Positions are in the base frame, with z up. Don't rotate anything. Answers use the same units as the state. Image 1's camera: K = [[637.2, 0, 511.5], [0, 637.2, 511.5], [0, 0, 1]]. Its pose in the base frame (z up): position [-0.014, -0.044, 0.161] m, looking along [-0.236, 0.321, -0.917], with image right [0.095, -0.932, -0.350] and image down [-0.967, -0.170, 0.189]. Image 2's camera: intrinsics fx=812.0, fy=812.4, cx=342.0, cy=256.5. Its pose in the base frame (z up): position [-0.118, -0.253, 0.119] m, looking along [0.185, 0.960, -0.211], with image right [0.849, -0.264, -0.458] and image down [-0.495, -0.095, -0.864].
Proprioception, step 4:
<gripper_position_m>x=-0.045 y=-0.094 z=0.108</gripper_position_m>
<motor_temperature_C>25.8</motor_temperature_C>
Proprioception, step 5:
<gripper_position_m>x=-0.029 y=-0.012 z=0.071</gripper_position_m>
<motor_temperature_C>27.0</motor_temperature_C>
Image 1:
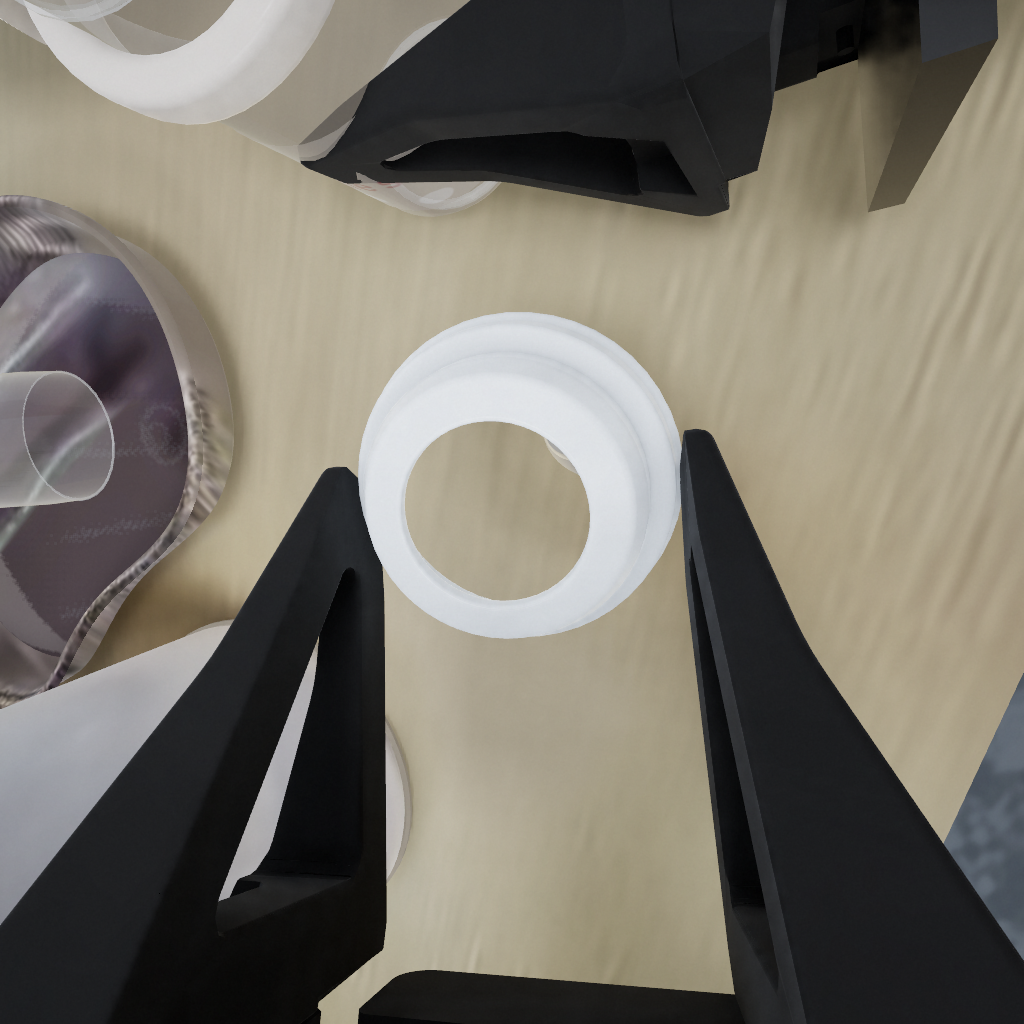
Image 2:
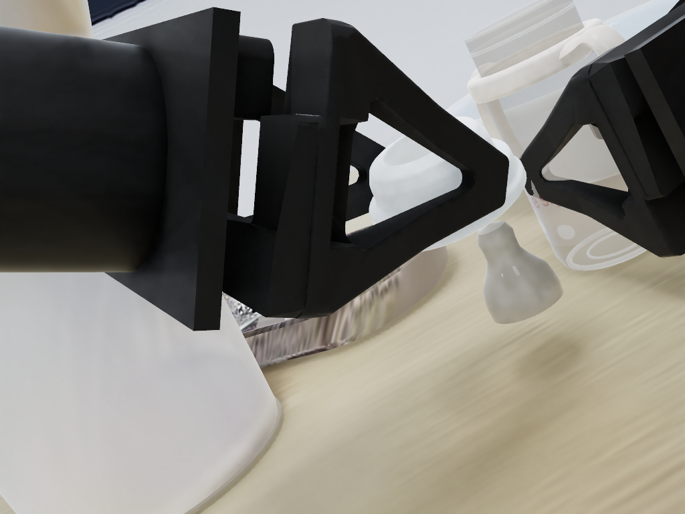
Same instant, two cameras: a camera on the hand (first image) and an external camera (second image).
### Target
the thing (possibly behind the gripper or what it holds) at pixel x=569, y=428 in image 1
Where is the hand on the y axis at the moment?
-0.012 m
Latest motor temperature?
27.0 C
